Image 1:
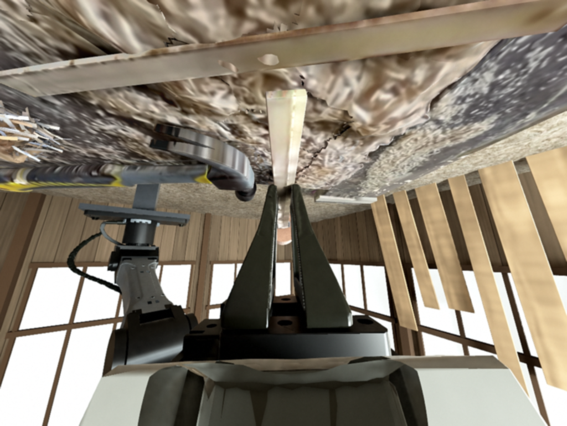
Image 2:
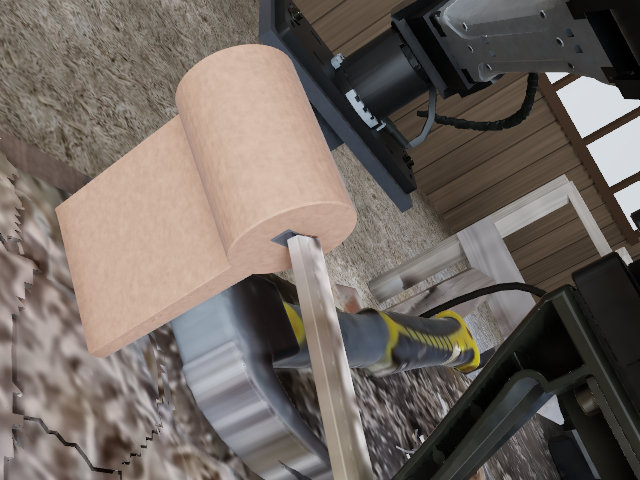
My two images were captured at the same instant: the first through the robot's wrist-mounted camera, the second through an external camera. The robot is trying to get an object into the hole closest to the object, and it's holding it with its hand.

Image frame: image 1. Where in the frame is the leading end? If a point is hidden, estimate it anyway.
(282, 226)

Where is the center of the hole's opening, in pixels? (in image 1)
(283, 224)

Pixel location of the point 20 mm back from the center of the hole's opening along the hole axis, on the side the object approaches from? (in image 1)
(283, 220)

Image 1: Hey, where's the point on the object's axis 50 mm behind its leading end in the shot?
(283, 207)

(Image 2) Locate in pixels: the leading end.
(303, 237)

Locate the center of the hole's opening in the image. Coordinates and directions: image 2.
(293, 240)

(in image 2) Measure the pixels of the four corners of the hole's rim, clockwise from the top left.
(273, 240), (289, 231), (312, 241), (297, 250)

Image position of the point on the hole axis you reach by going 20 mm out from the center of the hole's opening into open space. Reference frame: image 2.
(318, 305)

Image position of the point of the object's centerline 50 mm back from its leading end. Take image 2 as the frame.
(342, 420)

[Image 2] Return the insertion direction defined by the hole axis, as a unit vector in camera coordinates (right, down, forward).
[-0.34, -0.85, 0.40]

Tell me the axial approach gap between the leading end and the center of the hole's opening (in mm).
0.5 mm

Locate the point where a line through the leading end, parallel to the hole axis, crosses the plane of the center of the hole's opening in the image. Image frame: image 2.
(302, 236)

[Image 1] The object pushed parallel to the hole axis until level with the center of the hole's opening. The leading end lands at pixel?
(282, 226)

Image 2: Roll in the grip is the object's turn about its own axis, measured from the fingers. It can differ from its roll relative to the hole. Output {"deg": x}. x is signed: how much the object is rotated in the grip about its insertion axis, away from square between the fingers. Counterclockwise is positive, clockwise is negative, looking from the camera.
{"deg": 7}

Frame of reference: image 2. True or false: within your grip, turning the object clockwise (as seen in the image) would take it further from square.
False

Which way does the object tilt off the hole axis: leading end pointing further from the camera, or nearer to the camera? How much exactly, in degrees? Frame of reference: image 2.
Nearer, 5 degrees

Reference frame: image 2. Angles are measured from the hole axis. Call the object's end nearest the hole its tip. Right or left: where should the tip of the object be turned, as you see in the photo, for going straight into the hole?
left

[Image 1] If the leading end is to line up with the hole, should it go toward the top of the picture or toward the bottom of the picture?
Up

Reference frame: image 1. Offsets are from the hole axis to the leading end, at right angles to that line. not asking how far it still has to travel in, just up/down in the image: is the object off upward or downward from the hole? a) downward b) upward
a
